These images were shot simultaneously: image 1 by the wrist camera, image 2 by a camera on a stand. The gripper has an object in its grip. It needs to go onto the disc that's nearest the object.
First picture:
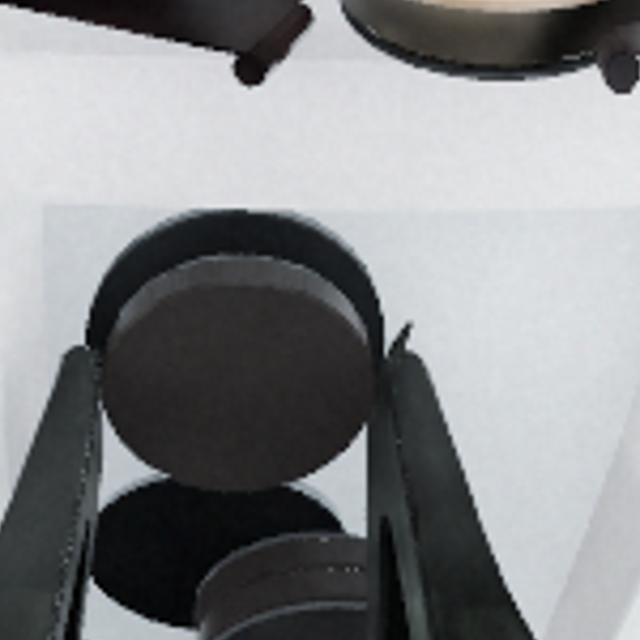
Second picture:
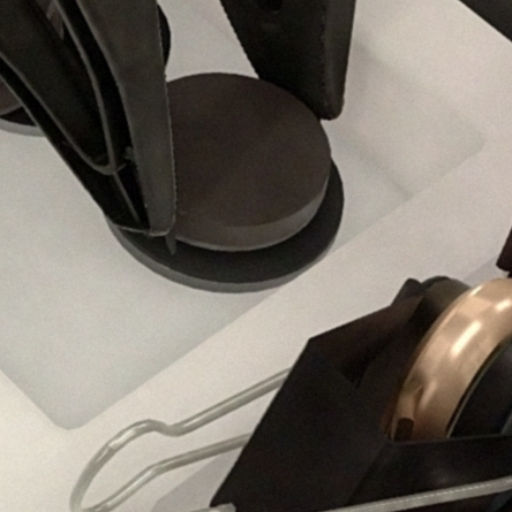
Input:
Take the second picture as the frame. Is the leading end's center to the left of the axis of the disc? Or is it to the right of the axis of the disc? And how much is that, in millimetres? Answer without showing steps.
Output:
0 mm
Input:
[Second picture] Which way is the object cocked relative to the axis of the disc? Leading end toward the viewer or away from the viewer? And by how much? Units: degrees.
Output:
0.6° toward
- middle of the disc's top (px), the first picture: (237, 351)
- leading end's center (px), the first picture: (238, 363)
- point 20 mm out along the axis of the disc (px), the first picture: (240, 449)
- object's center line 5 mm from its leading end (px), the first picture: (238, 386)
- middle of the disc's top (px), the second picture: (221, 184)
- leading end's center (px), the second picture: (222, 174)
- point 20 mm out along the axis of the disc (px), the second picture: (234, 103)
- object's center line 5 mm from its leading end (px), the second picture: (226, 154)
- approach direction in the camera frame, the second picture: [-0.05, 0.65, 0.75]
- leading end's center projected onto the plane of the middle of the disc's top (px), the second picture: (221, 184)
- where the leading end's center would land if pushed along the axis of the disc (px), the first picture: (237, 351)
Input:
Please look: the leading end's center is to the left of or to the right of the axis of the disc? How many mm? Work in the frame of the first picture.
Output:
0 mm
